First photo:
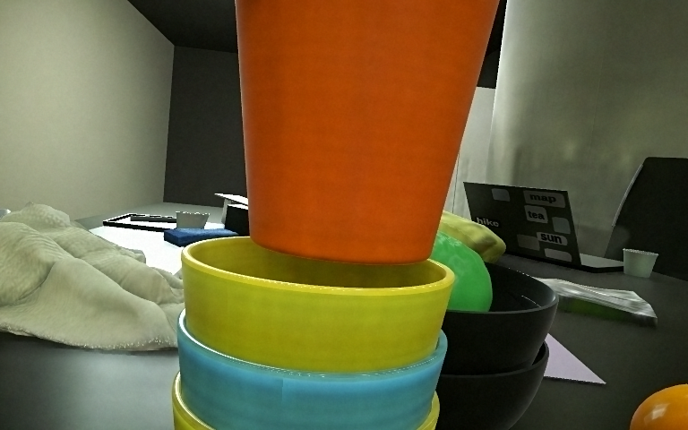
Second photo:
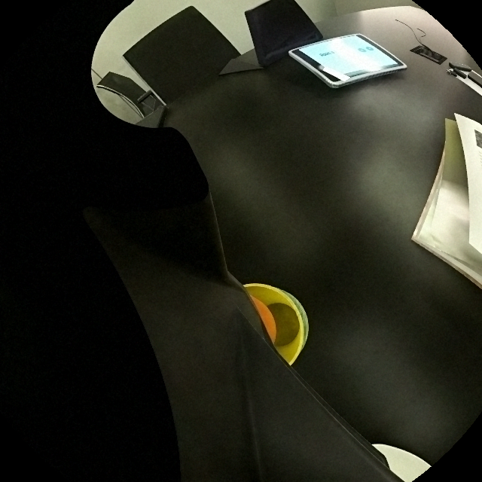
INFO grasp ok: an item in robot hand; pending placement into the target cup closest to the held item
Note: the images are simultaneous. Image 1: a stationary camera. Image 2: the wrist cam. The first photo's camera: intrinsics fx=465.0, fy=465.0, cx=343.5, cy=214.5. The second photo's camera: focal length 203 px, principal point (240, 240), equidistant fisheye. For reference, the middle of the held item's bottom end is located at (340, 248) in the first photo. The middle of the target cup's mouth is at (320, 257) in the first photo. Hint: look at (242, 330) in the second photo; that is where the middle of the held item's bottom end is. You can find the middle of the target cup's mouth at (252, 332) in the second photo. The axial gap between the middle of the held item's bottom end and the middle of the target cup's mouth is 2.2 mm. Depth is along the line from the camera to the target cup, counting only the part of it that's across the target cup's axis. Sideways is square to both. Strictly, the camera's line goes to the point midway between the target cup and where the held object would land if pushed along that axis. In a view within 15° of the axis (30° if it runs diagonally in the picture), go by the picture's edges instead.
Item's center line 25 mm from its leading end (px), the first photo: (348, 167)
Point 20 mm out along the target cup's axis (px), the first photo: (326, 189)
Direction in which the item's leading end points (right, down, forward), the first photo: [-0.10, 0.99, 0.07]
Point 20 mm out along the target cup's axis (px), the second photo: (242, 335)
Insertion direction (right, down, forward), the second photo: [0.41, 0.31, 0.86]
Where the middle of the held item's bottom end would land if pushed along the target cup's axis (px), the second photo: (243, 329)
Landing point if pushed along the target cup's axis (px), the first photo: (339, 255)

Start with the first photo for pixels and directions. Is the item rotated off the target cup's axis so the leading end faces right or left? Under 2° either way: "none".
none

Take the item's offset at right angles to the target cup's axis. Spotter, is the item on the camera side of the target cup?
No

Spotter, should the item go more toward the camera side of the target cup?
Yes

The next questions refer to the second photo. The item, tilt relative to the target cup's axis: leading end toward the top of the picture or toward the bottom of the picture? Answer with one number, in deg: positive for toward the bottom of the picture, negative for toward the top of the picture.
0
